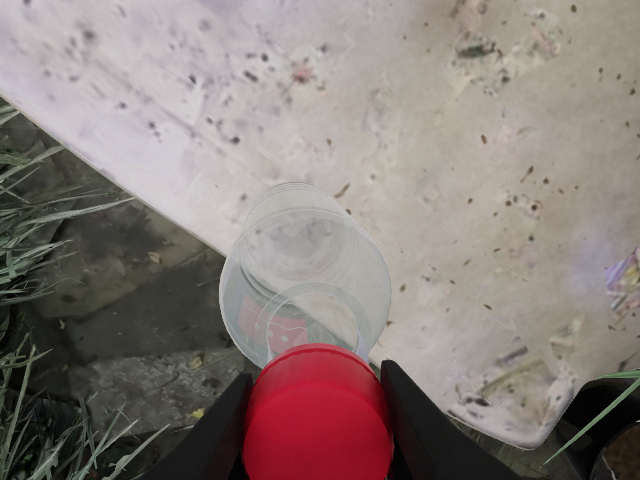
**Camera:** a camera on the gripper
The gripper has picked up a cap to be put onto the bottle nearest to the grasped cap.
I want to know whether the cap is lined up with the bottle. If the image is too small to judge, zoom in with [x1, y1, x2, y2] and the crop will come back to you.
[180, 230, 430, 480]
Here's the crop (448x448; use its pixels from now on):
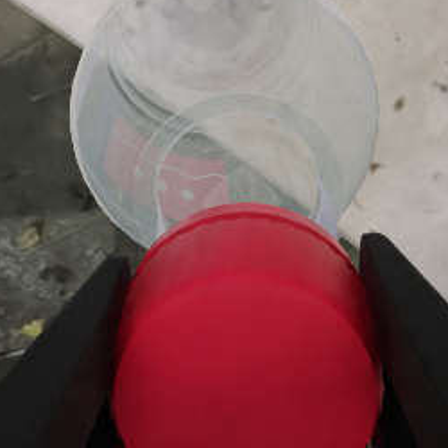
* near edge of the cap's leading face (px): [229, 202]
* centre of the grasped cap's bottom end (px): [246, 314]
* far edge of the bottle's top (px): [260, 325]
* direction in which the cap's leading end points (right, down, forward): [0.00, -0.19, 0.98]

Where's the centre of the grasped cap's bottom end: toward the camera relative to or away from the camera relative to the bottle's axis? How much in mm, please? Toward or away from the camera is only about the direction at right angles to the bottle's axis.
7.4 mm away

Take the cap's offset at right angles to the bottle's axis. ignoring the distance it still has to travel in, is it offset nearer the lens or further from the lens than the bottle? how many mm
further from the lens, 7.4 mm
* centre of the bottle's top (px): [247, 243]
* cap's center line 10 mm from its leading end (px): [246, 359]

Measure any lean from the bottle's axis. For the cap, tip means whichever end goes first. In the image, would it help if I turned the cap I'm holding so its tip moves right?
No

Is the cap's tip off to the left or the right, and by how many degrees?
The right, 4.6°
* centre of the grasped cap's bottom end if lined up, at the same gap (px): [250, 261]
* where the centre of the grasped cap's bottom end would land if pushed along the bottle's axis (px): [243, 294]
